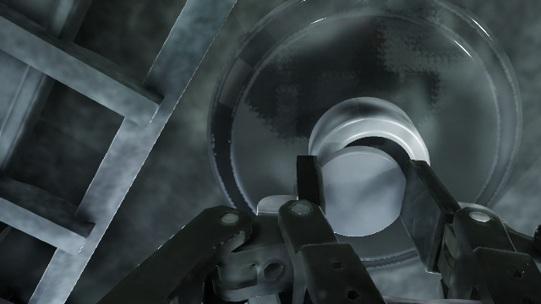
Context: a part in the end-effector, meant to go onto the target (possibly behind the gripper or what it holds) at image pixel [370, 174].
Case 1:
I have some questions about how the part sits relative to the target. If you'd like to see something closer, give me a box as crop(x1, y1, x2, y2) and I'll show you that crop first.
crop(240, 50, 480, 290)
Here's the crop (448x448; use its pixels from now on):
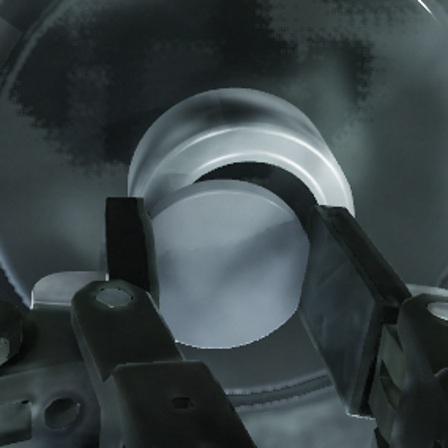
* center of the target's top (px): (244, 233)
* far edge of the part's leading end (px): (236, 330)
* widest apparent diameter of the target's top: 165 px
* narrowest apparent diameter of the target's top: 145 px
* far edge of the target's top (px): (262, 302)
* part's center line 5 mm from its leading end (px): (220, 271)
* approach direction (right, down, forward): [0.06, -0.38, 0.92]
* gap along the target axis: 0.8 cm
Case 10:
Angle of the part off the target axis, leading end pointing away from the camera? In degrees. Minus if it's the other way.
-3
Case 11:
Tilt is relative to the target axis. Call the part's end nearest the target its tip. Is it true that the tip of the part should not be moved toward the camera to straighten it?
Yes
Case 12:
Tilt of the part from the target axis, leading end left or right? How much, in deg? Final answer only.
left, 2°
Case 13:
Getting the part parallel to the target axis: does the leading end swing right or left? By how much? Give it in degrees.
right, 2°
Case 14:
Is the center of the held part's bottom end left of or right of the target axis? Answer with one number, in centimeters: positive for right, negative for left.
-0.7
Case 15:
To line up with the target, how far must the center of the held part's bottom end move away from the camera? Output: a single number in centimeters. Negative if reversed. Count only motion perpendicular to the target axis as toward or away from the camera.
0.0
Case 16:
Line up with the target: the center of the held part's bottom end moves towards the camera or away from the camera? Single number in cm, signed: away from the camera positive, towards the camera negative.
0.0
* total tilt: 3°
